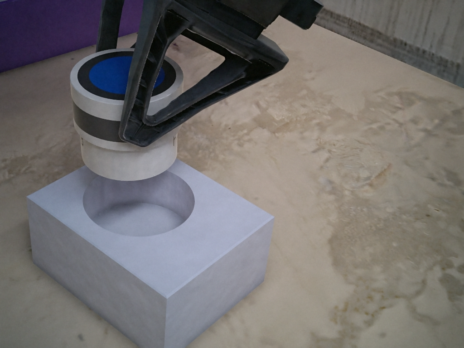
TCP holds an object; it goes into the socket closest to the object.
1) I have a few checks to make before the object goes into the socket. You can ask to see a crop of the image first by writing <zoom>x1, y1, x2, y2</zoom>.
<zoom>50, 0, 300, 250</zoom>
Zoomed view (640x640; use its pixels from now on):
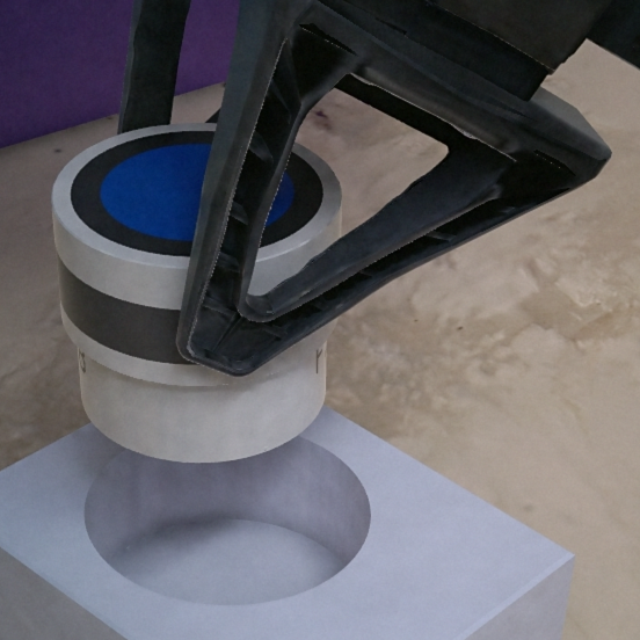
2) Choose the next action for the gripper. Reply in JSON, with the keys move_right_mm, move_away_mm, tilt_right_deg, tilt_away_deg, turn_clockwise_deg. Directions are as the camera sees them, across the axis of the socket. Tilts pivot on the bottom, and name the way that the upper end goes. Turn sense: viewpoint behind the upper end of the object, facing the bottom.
{"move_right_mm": 5.3, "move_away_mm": -4.8, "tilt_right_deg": 2, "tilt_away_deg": 0, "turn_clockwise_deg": 0}
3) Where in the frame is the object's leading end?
[204, 389]
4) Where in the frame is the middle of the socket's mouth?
[228, 509]
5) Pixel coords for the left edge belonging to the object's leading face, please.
[81, 390]
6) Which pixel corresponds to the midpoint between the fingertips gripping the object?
[175, 270]
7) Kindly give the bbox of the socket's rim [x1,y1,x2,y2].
[83, 423, 370, 605]
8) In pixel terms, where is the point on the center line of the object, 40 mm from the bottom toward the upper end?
[198, 219]
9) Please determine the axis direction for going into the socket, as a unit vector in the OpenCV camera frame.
[-0.09, 0.79, 0.60]
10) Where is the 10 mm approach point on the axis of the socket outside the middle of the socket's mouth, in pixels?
[229, 471]
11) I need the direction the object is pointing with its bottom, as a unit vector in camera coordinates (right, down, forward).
[-0.06, 0.79, 0.61]
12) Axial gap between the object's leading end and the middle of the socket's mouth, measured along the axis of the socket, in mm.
27.3 mm
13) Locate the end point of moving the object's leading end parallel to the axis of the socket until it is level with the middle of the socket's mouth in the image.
[203, 494]
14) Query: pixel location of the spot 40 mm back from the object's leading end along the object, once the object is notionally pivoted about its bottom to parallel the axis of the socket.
[206, 219]
